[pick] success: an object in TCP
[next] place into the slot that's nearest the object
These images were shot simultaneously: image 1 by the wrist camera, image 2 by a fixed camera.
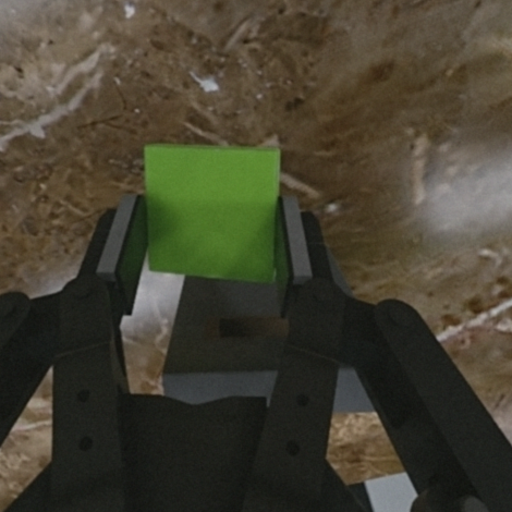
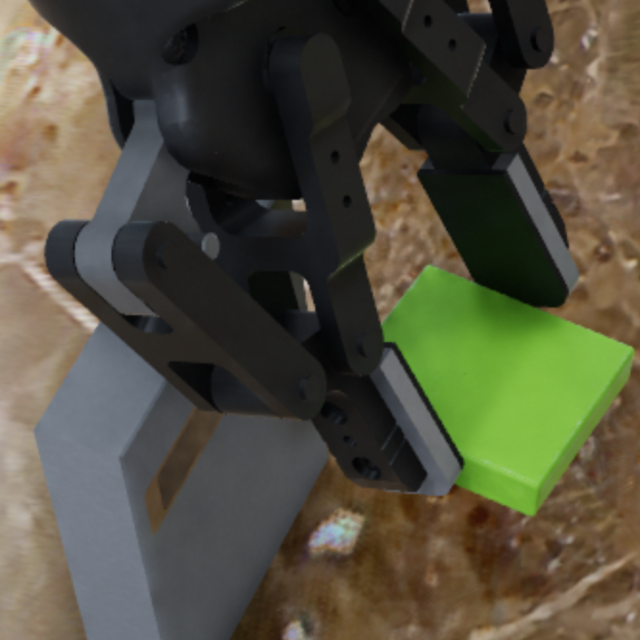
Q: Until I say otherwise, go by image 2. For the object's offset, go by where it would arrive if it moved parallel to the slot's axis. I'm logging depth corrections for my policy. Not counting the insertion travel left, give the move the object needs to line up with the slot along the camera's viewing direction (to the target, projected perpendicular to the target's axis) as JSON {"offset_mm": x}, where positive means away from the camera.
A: {"offset_mm": -15.4}

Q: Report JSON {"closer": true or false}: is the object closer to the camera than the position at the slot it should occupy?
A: {"closer": false}

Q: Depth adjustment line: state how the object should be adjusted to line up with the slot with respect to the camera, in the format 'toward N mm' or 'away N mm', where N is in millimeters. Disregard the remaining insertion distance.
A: toward 15.4 mm

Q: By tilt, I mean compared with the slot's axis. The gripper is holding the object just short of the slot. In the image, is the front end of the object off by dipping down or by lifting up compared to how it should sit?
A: up

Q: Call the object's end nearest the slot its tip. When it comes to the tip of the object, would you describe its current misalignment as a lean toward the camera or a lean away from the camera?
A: Toward

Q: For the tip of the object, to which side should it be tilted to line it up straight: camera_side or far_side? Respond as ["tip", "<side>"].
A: ["tip", "far_side"]

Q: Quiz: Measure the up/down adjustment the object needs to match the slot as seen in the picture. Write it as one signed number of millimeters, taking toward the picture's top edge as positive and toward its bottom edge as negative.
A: -21.4 mm

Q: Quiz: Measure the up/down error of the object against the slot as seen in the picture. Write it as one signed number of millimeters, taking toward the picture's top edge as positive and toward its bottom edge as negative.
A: +21.4 mm
